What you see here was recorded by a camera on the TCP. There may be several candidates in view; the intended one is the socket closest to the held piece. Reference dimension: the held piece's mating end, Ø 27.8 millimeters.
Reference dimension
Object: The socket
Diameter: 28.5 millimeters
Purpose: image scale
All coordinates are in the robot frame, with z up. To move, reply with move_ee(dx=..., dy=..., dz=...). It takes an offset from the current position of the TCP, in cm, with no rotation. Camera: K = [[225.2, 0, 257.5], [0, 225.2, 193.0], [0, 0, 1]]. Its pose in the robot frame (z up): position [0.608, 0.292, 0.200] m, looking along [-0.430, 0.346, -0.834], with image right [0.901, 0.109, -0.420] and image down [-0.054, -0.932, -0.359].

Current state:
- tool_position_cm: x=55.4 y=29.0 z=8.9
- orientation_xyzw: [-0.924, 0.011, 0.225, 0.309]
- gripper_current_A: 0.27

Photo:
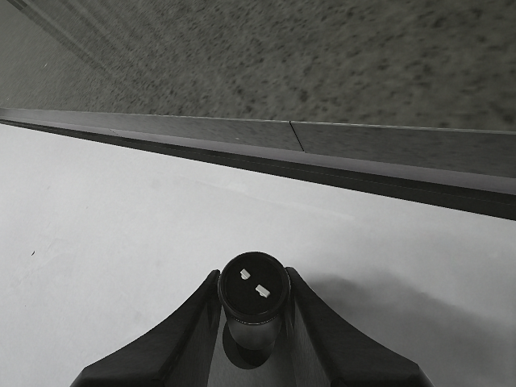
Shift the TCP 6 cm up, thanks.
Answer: move_ee(dx=0.0, dy=0.0, dz=6.0)
